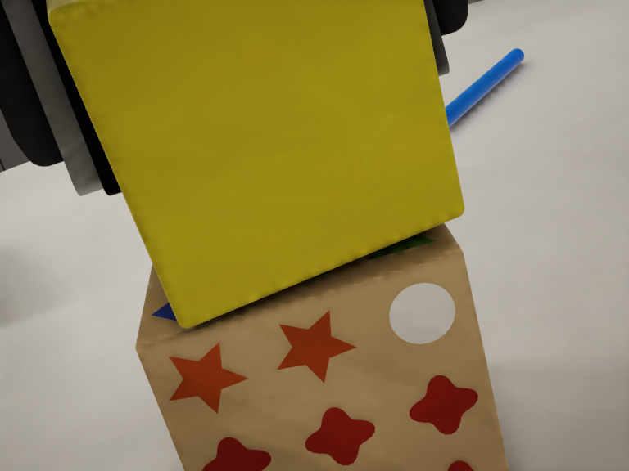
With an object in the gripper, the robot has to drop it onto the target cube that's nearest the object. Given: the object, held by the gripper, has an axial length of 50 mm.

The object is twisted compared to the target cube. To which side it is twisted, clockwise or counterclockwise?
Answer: Counterclockwise
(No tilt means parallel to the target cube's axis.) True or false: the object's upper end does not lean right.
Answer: true
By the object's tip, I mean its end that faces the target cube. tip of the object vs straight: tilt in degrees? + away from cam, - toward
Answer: +5.6°
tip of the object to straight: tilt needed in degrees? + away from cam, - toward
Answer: -5.6°
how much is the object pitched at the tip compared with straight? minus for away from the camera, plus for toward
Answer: -5.6°
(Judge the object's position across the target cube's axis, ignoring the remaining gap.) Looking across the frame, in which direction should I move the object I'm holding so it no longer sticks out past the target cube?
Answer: To the left.
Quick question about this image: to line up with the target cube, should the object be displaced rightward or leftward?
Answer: It should be displaced leftward.
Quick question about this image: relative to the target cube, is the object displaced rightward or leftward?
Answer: It's displaced rightward.
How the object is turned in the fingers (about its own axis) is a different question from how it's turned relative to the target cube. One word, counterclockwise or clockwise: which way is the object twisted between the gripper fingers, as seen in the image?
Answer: counterclockwise
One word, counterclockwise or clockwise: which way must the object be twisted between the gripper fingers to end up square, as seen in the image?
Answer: clockwise
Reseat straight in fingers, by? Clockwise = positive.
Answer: +10.2°
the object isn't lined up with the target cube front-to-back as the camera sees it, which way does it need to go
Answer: back, away from the camera
